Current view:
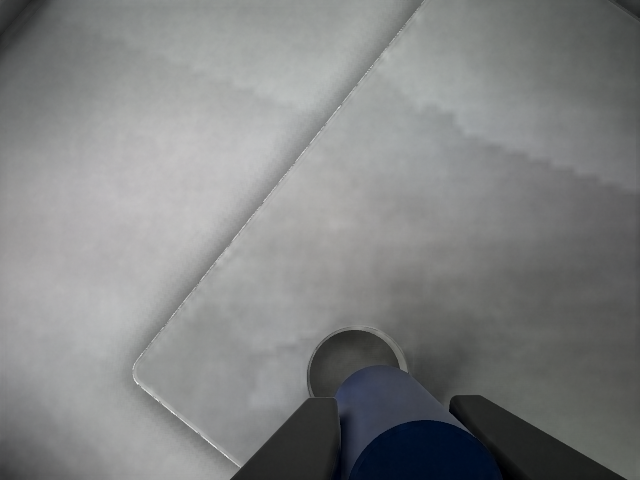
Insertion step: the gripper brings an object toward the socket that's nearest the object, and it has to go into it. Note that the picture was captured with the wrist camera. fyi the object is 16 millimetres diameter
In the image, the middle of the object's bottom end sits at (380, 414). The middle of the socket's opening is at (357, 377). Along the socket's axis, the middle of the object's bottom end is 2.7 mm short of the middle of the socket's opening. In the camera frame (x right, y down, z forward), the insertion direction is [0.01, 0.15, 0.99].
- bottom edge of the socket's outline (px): (358, 429)
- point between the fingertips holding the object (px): (382, 433)
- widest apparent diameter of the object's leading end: 100 px
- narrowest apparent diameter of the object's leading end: 98 px
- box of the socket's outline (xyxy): [307, 326, 408, 428]
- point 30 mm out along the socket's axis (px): (366, 382)
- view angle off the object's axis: 11°
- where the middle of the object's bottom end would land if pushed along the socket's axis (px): (379, 413)
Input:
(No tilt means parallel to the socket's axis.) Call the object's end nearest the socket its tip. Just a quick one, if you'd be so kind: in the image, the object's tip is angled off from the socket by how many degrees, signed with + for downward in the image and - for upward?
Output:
-6°
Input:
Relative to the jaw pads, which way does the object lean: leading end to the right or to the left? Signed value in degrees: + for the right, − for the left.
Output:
0
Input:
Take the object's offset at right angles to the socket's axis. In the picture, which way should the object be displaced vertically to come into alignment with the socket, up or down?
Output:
Up
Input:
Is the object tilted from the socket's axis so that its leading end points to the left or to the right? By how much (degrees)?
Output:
left, 1°
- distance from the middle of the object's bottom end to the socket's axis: 6.9 mm
